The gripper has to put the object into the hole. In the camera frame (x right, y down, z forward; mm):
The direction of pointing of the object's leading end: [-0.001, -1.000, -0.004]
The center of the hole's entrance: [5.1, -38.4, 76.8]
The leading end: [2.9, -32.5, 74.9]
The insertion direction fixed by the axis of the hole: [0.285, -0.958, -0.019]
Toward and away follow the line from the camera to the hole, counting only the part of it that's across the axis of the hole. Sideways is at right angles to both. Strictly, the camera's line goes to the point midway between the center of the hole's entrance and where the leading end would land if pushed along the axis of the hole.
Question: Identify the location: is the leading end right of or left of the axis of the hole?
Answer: Left

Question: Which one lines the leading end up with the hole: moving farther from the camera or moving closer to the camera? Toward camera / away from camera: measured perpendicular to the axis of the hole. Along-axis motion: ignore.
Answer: Farther

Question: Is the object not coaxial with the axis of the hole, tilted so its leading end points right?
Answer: No

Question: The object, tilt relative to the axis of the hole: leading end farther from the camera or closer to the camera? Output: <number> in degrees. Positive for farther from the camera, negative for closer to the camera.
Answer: 2
